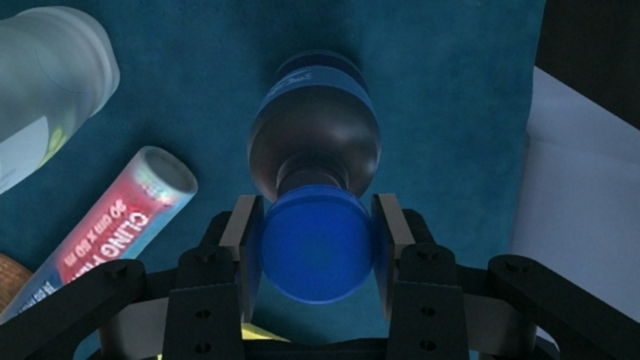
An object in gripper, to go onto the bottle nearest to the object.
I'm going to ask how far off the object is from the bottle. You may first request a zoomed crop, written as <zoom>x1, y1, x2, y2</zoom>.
<zoom>170, 80, 450, 360</zoom>
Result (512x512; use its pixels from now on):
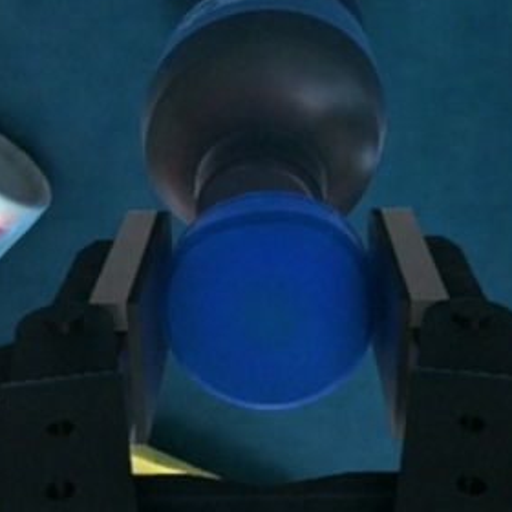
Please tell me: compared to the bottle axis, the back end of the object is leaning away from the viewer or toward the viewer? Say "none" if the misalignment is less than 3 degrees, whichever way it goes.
toward
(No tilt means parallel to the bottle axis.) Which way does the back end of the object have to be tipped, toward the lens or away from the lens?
Away from the lens
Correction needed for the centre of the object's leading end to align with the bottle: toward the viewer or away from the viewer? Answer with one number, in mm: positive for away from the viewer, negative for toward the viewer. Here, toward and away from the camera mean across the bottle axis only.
8
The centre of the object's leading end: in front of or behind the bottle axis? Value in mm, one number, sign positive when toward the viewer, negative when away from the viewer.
8
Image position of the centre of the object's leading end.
(269, 285)
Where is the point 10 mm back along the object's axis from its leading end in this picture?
(270, 302)
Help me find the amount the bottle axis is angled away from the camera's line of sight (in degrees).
29 degrees
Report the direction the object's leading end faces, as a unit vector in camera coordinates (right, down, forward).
[-0.02, -0.16, 0.99]
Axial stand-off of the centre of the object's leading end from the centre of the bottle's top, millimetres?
38 mm
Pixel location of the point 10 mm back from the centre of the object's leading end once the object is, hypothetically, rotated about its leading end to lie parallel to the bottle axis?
(269, 319)
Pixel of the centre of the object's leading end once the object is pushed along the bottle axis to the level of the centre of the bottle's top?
(268, 184)
